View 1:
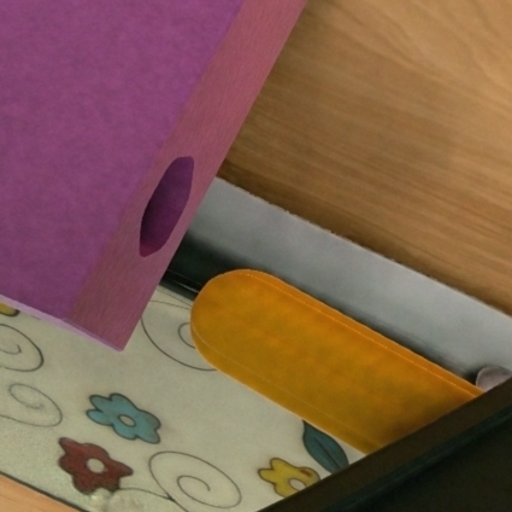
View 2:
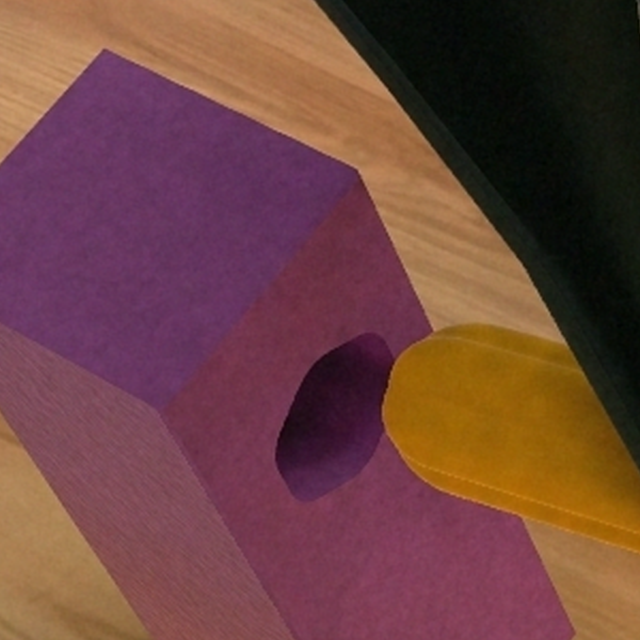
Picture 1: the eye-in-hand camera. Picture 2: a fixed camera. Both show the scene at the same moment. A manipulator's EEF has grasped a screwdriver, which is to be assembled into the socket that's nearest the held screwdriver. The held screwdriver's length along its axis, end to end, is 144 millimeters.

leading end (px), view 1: (201, 297)
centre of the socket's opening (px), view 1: (167, 206)
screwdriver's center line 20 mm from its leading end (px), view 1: (309, 357)
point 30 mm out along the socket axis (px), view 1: (333, 275)
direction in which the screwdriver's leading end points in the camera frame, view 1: [-0.88, -0.46, 0.14]
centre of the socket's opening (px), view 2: (338, 417)
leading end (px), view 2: (404, 389)
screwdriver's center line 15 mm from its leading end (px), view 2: (527, 425)
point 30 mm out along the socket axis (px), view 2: (566, 538)
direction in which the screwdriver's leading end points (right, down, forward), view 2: [-0.80, -0.21, 0.57]
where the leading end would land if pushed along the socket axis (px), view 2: (312, 341)
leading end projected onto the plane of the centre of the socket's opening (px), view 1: (130, 268)

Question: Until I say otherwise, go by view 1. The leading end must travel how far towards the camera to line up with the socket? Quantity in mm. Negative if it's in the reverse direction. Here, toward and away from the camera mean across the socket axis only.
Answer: -3.8

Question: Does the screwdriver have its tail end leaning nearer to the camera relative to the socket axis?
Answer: yes

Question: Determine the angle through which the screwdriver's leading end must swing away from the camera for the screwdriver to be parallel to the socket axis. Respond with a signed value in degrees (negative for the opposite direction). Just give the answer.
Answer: -8

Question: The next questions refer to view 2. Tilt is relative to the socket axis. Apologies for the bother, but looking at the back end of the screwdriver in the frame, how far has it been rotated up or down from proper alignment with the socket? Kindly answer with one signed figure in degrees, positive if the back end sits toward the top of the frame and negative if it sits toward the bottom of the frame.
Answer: +9°
